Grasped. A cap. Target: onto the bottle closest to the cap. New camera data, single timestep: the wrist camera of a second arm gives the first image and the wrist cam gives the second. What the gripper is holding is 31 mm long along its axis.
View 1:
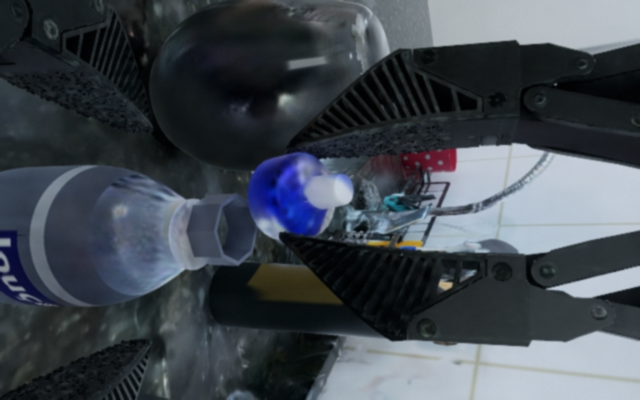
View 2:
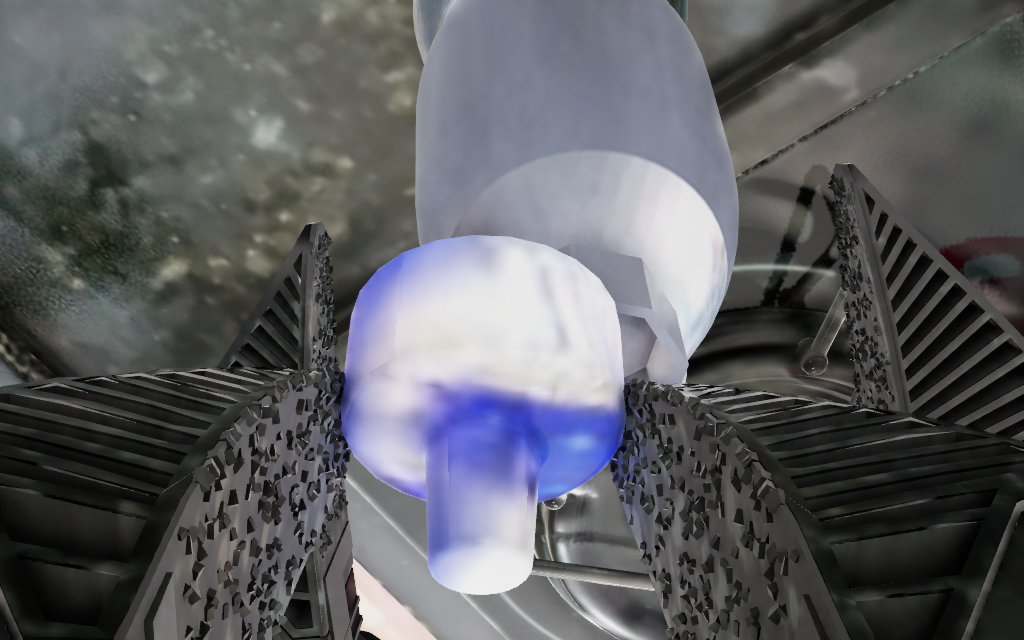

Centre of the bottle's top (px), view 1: (237, 229)
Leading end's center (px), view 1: (279, 198)
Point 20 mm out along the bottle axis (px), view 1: (287, 228)
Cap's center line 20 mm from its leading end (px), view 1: (319, 192)
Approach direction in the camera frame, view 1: [-0.89, 0.04, 0.45]
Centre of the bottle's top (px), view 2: (588, 378)
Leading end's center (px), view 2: (485, 327)
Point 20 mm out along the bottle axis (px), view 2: (601, 485)
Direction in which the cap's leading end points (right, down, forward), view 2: [0.00, -0.75, 0.66]
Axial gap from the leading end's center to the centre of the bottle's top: 8.0 mm
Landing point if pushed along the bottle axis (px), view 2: (485, 290)
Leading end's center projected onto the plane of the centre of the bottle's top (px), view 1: (260, 199)

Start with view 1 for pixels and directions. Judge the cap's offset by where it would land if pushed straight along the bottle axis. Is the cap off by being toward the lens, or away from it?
Away from the lens, 14.8 mm.

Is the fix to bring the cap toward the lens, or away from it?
Toward the lens, 14.8 mm.

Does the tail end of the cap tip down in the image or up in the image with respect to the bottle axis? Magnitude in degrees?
4 degrees up

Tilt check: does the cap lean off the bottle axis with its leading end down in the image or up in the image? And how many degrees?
4 degrees down

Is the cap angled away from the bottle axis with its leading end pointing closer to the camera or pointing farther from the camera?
Farther

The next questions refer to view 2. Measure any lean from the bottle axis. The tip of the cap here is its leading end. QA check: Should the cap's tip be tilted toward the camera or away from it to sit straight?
The tip should be tilted 16° away from the camera.

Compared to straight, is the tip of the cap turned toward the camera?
Yes
